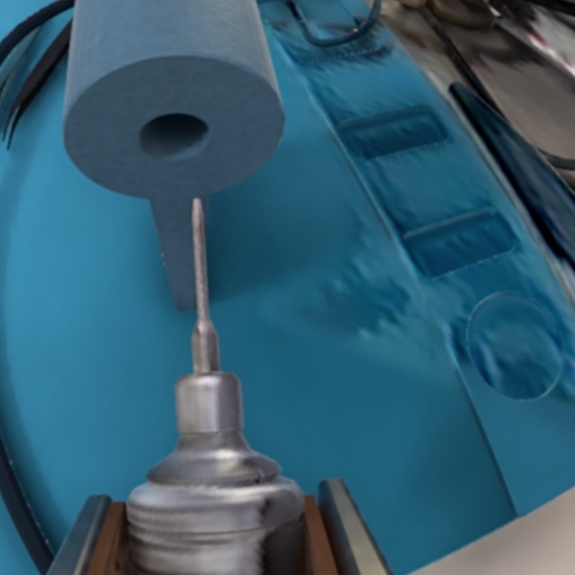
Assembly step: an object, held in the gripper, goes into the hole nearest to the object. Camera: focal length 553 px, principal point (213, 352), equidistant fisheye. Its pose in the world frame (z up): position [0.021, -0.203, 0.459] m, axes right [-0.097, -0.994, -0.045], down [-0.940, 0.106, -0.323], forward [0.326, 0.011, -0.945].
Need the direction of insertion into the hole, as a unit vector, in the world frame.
[1.00, 0.00, 0.00]
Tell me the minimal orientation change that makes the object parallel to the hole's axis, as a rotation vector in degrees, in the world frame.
[0, 14, 3]
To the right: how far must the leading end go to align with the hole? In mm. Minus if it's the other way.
-2.7
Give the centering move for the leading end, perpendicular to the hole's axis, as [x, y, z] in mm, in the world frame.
[0.0, 2.8, -3.1]
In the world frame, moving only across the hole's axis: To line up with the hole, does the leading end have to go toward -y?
no
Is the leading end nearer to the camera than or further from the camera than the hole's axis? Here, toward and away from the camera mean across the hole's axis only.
nearer
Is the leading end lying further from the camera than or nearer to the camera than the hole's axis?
nearer
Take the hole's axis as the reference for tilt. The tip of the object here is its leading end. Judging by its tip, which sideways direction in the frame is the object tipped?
Right
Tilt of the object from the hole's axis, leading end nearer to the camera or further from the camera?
nearer
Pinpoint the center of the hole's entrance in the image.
(174, 138)
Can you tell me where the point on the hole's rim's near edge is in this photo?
(171, 113)
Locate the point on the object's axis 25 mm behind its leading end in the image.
(206, 365)
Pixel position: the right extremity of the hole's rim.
(211, 134)
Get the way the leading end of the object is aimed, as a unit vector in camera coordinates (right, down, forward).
[-0.06, -0.99, 0.09]
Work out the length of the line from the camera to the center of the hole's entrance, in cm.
9.6 cm
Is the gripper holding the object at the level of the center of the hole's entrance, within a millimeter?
no
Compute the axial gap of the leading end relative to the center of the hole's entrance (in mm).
15.3 mm
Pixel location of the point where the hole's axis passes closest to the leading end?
(180, 211)
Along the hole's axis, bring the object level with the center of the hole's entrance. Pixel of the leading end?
(189, 124)
